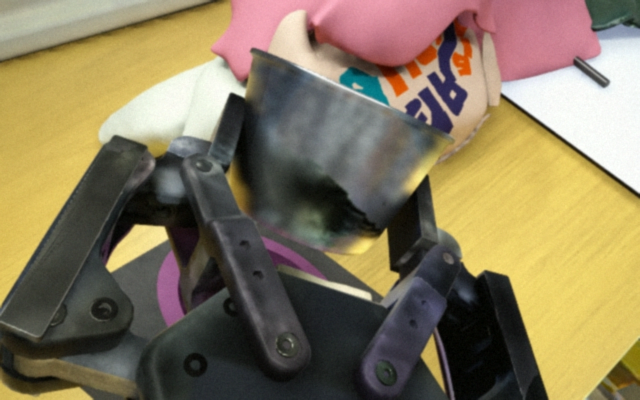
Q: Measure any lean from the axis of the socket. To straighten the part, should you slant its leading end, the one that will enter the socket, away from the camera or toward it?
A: away

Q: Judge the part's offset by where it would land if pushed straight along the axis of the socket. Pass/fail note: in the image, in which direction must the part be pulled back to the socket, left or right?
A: Right

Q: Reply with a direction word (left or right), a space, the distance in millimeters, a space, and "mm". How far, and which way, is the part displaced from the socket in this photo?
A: left 3.9 mm
